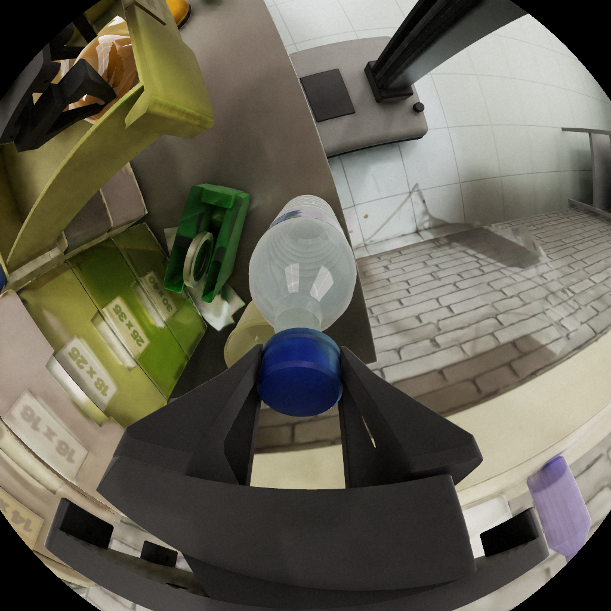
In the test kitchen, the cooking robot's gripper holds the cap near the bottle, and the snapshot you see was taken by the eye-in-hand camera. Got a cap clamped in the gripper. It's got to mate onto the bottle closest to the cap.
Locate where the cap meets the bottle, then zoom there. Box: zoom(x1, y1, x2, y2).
zoom(220, 250, 410, 440)
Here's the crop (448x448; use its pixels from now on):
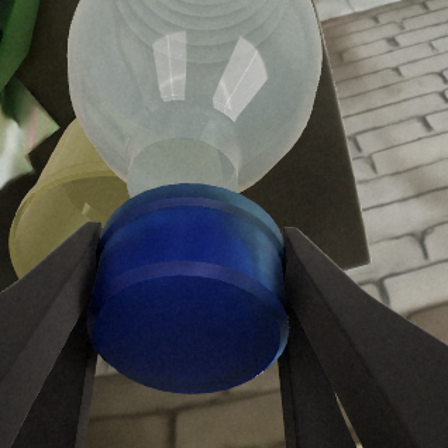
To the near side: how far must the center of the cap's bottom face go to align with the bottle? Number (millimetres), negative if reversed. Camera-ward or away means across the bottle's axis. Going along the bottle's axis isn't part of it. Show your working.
Leading end at (191, 260), bottle at (182, 185)
Gap along the axis ≈ 29.8 mm
Pushed straight on, it lands at (196, 171)
Its miss has a component of 15.3 px to the near side
Scale that way ≈ 3.57 px/mm
Offset = 15.3 / 3.57 = 4.3 mm
Answer: -4.3
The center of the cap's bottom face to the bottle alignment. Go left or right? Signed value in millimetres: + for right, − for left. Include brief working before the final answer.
Leading end at (191, 260), bottle at (182, 185)
Gap along the axis ≈ 29.8 mm
Pushed straight on, it lands at (196, 171)
Its miss has a component of 13.2 px right
Scale that way ≈ 4.35 px/mm
Offset = 13.2 / 4.35 = 3.0 mm
Answer: -3.0
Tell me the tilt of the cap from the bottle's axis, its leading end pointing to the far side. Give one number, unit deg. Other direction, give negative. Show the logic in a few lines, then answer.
Leading end at (191, 260)
20 mm back along its center line: (186, 341)
If it were straight, that would be at (186, 341)
The difference has a component of 0.4 px to the near side
At about 3.84 px/mm, that's 0.4 / 3.84 = 0.1 mm
Its rear end leans asin(0.1 / 20) = 0° that way
Answer: 0
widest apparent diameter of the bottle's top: 113 px
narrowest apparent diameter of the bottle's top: 90 px
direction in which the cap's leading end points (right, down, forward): [0.02, -0.50, 0.87]
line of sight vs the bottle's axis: 36°
